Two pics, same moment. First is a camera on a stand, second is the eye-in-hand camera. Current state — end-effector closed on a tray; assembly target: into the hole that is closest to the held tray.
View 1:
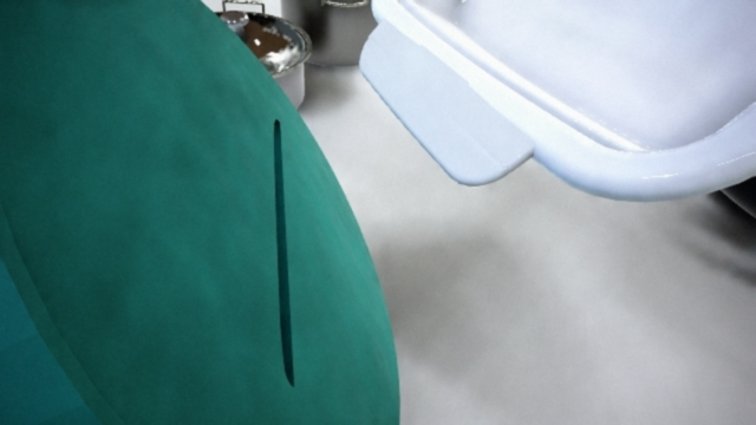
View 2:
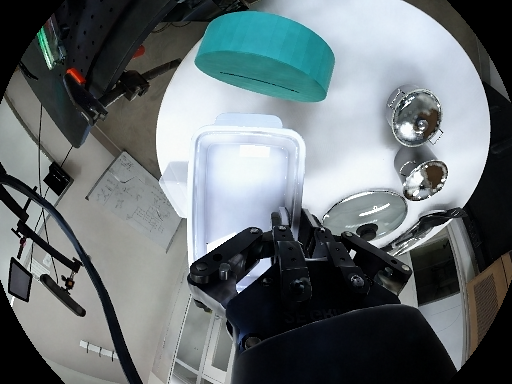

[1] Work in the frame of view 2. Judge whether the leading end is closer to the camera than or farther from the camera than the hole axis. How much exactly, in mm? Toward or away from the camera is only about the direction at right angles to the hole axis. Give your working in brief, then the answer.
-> View 2: leading end at (249, 113), hole at (259, 80)
View 1: leading end at (397, 118), hole at (280, 216)
Let g be the gap along the axis, d the offset away from view 2's camera, and s the offset to the right in view 2
s ≈ -0.8 mm
In view 2 it looks 29.7 mm out along the axis: 0.97 g + 0.26 d = 29.7
In view 1 it looks -7.0 mm across the axis (down is positive): 0.81 d - 0.58 s = -7.0
Solving: g = 33.1 mm, d = -9.2 mm
So: 9.2 mm closer

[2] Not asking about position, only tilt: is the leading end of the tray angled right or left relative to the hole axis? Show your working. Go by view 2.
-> Leading end at (249, 113)
50 mm back along its center line: (244, 170)
If it were straight, that would be at (234, 167)
The difference has a component of 10.8 px right
At about 1.15 px/mm, that's 10.8 / 1.15 = 9.4 mm
Its rear end leans asin(9.4 / 50) = 11° that way, so its leading end points left
So: left

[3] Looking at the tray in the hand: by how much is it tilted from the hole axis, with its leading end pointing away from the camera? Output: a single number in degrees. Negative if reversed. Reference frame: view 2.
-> 14
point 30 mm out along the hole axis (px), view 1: (401, 157)
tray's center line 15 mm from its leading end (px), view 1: (455, 61)
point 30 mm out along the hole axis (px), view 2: (250, 110)
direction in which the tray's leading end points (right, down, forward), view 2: [0.07, -0.99, -0.10]
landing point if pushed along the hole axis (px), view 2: (259, 78)
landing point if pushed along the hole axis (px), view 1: (254, 191)
